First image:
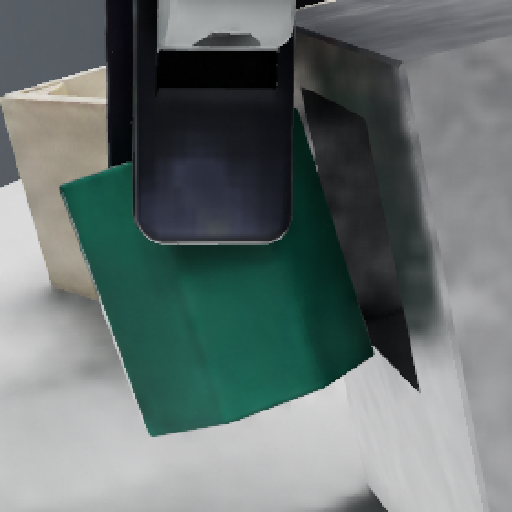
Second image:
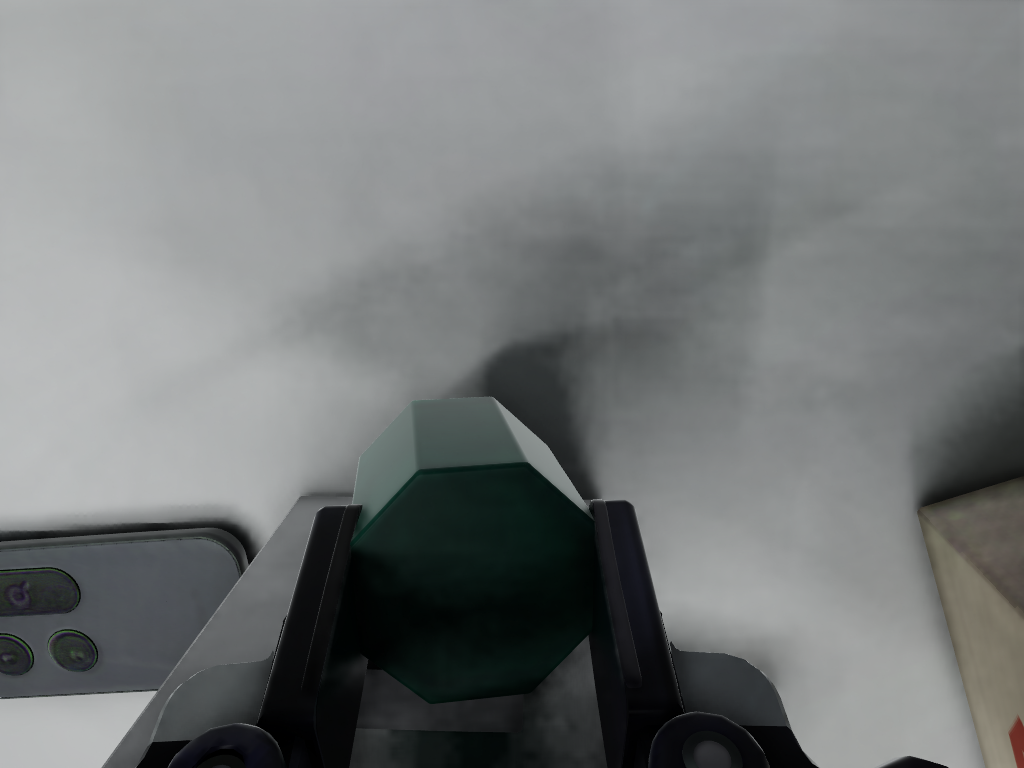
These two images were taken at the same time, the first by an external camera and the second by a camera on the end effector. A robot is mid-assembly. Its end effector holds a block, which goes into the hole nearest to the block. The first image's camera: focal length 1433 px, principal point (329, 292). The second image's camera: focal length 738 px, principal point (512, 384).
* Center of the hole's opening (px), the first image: (357, 231)
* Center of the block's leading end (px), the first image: (327, 230)
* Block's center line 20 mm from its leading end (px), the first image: (207, 270)
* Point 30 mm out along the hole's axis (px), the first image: (166, 283)
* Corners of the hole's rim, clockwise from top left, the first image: (299, 85), (365, 117), (420, 394), (350, 323)
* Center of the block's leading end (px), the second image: (469, 627)
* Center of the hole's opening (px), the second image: (418, 642)
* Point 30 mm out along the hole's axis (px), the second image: (410, 488)
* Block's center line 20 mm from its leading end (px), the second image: (465, 523)
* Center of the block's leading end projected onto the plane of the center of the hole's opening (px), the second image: (470, 640)
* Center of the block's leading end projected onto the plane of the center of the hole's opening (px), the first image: (343, 226)

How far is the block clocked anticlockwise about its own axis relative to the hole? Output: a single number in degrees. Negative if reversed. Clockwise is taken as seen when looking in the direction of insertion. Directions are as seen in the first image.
11

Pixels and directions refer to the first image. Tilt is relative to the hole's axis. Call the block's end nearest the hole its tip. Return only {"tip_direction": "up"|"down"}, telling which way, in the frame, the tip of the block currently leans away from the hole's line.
{"tip_direction": "up"}

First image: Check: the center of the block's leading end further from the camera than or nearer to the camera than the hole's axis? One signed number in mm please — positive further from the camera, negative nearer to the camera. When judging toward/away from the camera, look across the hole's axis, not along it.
9.0

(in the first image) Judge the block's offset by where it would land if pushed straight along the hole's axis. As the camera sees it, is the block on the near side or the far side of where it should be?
the far side

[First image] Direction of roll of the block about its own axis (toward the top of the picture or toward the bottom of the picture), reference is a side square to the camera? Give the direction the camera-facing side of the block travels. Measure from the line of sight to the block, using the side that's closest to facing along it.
Down

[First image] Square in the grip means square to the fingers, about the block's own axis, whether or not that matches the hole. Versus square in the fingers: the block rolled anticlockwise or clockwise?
Anticlockwise
